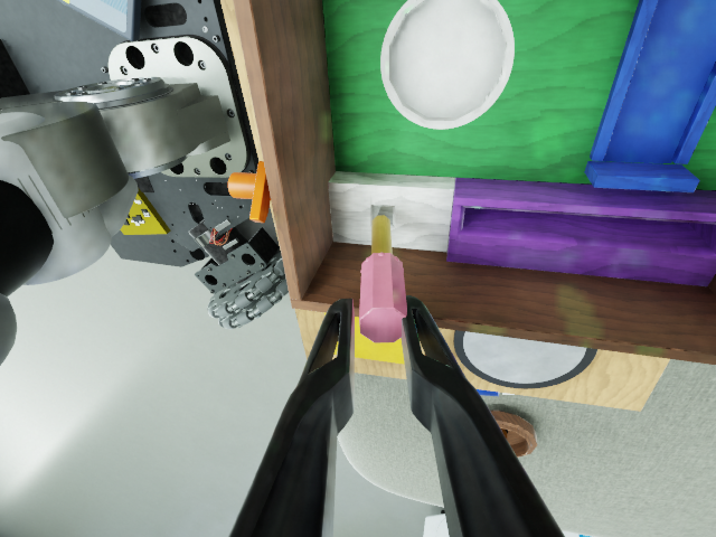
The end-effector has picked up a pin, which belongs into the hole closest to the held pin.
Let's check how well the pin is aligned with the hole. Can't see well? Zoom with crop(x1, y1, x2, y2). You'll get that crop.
crop(320, 130, 450, 260)
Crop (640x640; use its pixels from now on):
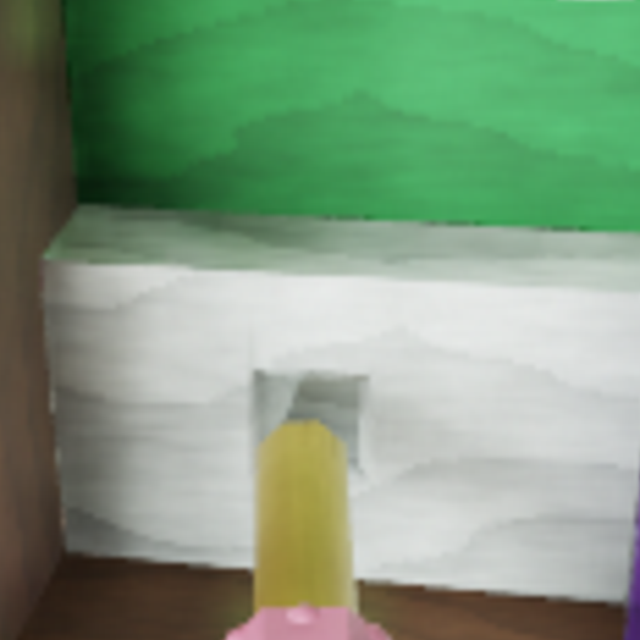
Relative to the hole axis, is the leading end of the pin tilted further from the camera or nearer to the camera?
Further
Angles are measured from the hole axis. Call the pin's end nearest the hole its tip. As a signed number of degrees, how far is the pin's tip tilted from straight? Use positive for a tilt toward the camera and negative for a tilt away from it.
-4°
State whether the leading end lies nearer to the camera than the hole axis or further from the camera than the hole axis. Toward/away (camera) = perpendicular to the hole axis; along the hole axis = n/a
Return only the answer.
Nearer
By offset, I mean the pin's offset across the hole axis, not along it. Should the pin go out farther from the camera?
Yes
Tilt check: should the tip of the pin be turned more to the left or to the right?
right
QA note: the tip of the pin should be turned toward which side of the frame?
Right
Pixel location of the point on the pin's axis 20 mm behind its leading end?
(304, 598)
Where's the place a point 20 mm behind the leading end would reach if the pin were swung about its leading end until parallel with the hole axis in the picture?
(239, 599)
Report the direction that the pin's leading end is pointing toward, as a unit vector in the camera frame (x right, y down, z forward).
[0.04, -0.58, 0.82]
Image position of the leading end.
(301, 441)
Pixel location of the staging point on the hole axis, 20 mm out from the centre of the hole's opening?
(255, 572)
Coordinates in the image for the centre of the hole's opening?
(311, 427)
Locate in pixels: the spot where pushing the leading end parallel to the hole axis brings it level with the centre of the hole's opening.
(323, 384)
